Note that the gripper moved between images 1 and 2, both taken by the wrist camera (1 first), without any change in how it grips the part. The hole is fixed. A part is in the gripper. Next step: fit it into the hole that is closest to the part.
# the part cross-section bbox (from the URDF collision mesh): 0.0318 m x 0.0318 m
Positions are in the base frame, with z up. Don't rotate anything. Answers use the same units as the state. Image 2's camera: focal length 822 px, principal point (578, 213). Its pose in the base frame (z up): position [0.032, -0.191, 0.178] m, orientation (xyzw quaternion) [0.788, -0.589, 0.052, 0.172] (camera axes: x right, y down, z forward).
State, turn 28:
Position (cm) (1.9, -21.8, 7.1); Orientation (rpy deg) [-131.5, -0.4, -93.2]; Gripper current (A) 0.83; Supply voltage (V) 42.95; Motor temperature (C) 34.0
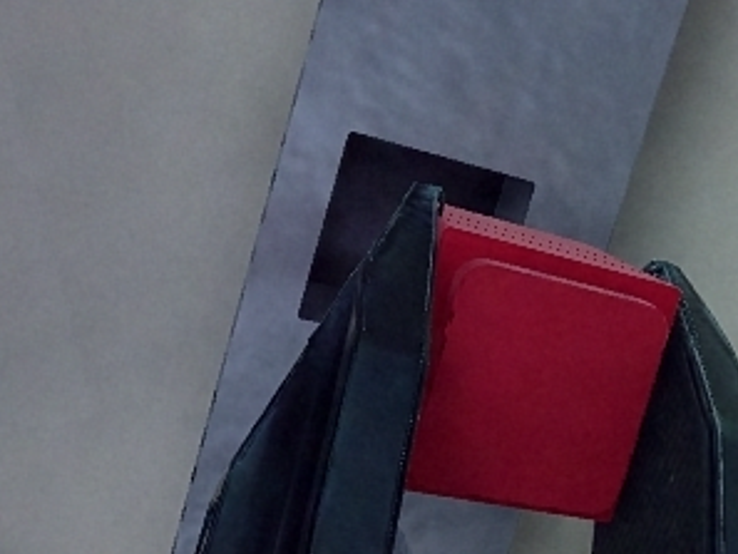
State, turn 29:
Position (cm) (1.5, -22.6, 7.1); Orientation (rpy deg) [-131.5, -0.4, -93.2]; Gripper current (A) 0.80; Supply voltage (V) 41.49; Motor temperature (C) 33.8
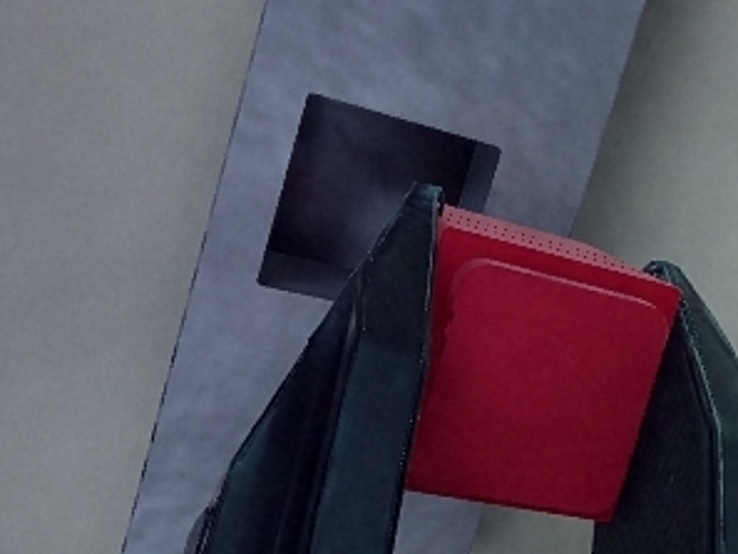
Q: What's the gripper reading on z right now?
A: 7.1 cm
